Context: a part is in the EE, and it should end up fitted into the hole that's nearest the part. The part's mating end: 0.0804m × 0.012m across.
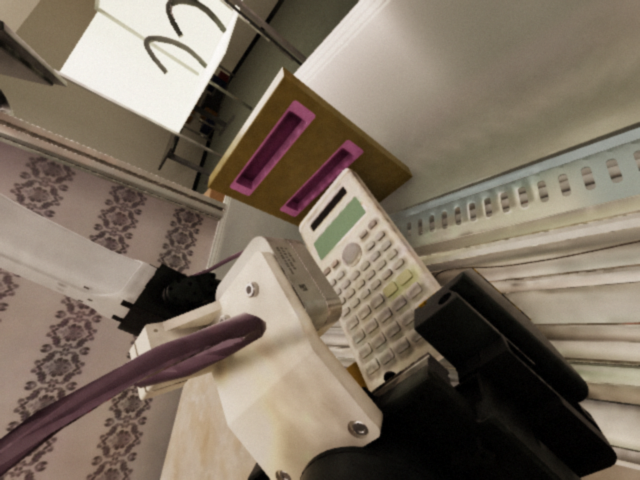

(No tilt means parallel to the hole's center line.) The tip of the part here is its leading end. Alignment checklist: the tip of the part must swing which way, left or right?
right
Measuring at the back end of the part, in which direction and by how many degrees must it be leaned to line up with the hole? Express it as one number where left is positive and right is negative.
+12.7°
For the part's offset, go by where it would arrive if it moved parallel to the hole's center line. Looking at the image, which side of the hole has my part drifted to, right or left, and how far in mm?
Right, 3.2 mm
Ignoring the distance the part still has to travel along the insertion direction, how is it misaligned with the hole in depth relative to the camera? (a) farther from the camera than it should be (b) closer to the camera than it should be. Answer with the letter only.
a
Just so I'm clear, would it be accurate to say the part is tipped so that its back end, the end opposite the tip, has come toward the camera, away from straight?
Yes
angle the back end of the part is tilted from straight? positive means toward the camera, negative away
+4.6°
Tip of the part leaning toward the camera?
No
